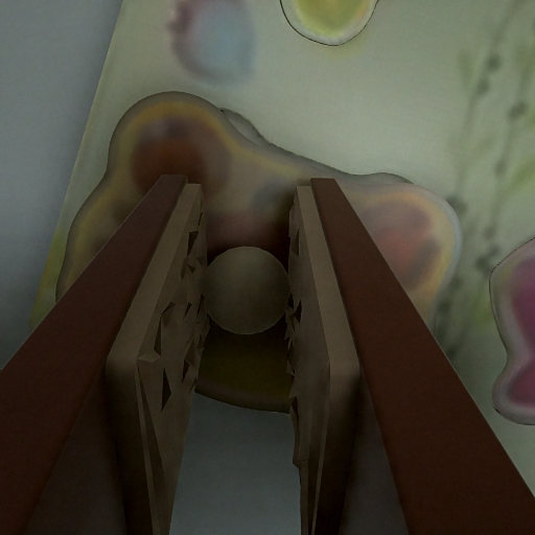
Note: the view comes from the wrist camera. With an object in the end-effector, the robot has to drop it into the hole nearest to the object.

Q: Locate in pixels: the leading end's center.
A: (260, 273)

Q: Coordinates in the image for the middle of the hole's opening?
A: (279, 246)

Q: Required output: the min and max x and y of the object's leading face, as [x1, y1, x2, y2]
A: [67, 100, 452, 432]

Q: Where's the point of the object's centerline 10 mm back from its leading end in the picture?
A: (261, 282)

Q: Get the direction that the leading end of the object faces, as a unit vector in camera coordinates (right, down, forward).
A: [-0.02, -0.13, 0.99]

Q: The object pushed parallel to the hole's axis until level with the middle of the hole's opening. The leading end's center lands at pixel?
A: (259, 255)

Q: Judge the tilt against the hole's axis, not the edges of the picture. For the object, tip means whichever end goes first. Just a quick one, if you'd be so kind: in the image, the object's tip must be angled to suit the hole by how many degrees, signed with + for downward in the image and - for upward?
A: -2°

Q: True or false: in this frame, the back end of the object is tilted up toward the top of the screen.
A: True

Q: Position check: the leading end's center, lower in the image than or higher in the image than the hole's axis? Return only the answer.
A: lower

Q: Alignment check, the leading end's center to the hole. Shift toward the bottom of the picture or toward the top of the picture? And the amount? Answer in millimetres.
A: 1.9 mm up

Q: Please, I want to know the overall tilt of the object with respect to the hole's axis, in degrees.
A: 2
